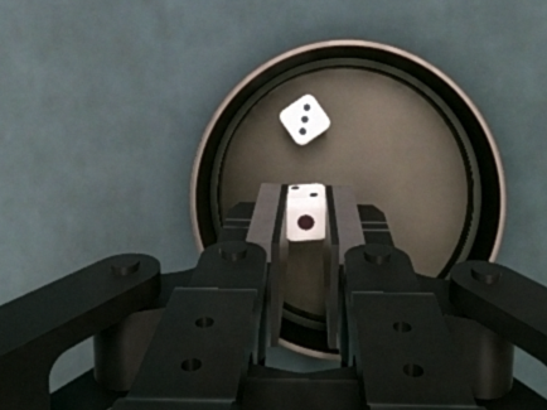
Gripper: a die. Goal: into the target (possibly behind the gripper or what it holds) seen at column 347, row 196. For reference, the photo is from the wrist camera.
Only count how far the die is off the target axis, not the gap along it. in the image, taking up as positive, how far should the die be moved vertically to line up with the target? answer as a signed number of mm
+1.0 mm

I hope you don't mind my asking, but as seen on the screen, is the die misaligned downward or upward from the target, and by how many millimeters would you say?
Downward, 1.0 mm

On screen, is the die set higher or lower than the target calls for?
lower

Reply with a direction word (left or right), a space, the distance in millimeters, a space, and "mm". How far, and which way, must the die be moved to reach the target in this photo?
right 10.8 mm

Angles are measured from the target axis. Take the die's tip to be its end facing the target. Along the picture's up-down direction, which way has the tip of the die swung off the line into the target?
Upward
